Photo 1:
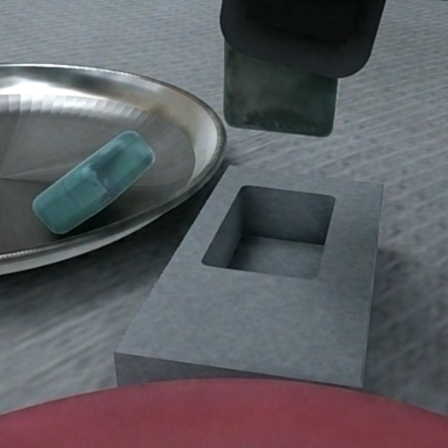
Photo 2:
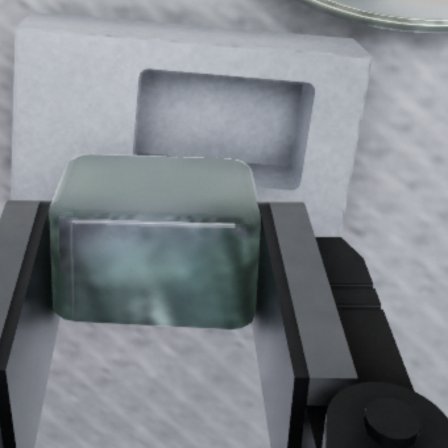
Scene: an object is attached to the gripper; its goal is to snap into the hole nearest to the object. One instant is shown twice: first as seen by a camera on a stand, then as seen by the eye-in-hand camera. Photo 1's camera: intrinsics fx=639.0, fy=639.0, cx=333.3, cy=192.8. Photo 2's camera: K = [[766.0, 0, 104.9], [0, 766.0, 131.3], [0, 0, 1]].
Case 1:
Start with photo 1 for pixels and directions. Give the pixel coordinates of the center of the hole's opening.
[274, 226]
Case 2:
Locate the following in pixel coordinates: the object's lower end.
[287, 107]
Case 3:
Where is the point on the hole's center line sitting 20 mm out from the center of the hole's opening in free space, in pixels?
[278, 146]
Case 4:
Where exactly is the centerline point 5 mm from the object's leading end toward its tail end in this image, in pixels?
[288, 81]
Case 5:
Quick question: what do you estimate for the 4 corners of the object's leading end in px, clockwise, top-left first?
[250, 78], [339, 87], [331, 143], [222, 131]
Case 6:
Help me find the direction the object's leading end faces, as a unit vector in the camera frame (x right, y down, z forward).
[-0.09, 0.88, 0.47]
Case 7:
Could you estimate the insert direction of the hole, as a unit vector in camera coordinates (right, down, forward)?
[-0.08, 0.88, 0.47]
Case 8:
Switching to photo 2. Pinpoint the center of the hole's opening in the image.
[220, 130]
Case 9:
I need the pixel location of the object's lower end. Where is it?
[158, 202]
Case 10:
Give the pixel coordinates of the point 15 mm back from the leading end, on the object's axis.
[154, 242]
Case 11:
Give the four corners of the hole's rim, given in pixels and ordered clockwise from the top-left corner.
[139, 68], [316, 83], [299, 191], [130, 175]
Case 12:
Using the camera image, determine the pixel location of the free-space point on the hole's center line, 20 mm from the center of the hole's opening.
[225, 163]
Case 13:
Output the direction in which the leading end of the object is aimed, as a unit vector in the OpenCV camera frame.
[0.10, -0.32, 0.94]
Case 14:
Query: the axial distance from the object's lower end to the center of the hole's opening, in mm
33.7
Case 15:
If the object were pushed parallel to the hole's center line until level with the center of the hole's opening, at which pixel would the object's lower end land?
[163, 141]
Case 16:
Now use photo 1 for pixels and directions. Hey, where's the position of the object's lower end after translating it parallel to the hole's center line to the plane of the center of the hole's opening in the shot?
[280, 257]
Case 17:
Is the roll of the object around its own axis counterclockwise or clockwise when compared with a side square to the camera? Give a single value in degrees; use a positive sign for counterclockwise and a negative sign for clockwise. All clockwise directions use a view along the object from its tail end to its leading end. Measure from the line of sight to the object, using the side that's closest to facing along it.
-5
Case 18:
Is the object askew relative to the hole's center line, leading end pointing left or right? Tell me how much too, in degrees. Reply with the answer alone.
1 deg left
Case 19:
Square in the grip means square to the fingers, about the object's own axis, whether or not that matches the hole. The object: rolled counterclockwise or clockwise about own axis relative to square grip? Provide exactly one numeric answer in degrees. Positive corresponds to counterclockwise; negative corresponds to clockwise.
-1
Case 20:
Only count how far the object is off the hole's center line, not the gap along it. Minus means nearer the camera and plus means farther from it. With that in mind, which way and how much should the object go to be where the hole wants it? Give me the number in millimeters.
+12.5 mm
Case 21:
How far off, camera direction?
12.5 mm too close to the camera.
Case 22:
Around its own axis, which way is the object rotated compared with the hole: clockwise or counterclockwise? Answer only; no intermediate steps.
Counterclockwise
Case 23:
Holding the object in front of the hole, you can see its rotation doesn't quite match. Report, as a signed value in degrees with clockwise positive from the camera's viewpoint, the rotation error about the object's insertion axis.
-4 degrees
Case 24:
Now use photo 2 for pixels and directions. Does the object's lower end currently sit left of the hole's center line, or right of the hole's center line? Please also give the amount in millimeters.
12.4 mm left
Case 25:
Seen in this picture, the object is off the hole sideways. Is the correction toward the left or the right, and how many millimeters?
Toward the right, 12.4 mm
